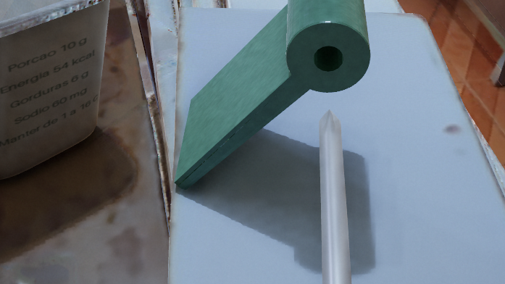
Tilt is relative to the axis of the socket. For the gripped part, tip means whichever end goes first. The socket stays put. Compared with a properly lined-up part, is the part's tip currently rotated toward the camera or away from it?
The tip is rotated 5° away from the camera.

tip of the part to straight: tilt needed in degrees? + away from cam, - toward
-5°

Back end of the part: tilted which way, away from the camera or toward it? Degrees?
Toward the camera, 5°

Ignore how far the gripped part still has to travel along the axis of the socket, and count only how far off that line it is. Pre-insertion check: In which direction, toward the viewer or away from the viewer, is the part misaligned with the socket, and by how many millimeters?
Toward the viewer, 1.7 mm

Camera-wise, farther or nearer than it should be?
Nearer

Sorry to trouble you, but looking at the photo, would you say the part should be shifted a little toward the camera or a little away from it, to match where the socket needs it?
away
